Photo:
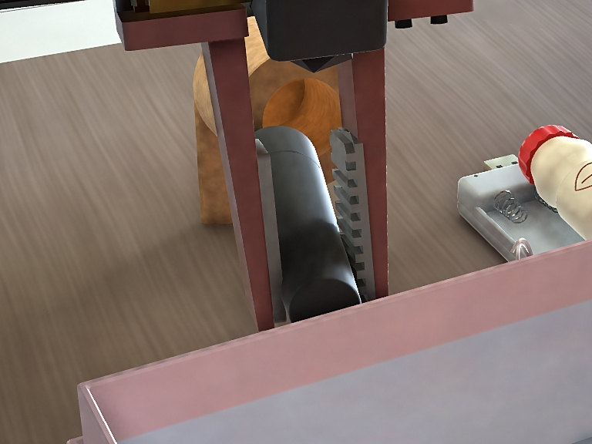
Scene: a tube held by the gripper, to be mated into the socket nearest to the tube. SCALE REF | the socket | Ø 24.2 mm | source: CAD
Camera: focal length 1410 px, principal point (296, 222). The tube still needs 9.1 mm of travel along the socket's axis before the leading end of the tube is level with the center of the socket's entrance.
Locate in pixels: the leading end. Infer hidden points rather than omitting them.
(275, 163)
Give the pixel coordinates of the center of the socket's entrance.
(303, 120)
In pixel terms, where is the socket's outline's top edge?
(303, 78)
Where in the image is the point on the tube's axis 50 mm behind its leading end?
(302, 243)
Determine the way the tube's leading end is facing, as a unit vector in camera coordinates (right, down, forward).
[-0.15, -0.43, 0.89]
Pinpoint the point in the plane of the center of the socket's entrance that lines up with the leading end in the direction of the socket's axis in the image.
(266, 154)
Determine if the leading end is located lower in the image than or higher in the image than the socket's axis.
lower
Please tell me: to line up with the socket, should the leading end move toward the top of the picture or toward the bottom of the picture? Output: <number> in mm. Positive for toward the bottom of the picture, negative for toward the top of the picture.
-9.4
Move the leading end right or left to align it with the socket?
right
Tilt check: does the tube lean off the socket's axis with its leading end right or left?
right
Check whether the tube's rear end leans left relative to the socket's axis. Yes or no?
yes
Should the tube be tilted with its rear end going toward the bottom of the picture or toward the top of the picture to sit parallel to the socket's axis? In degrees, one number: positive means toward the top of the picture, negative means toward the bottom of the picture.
+7
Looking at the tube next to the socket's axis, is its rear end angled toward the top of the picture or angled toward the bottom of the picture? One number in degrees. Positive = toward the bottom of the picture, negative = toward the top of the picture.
+7
